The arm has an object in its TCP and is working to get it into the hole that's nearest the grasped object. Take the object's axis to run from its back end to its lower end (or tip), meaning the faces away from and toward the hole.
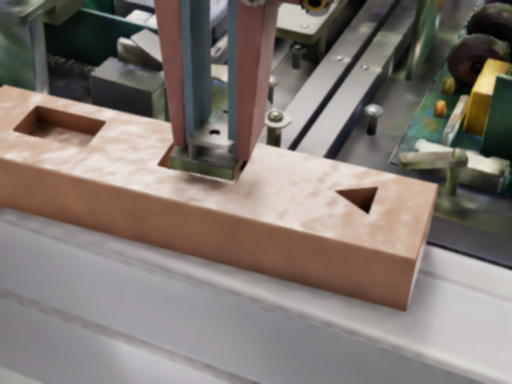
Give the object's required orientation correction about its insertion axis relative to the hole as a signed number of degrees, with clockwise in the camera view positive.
3°
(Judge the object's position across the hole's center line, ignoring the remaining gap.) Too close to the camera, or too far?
Too close.
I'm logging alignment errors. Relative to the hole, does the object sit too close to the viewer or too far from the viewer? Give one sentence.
It sits too close to the viewer.
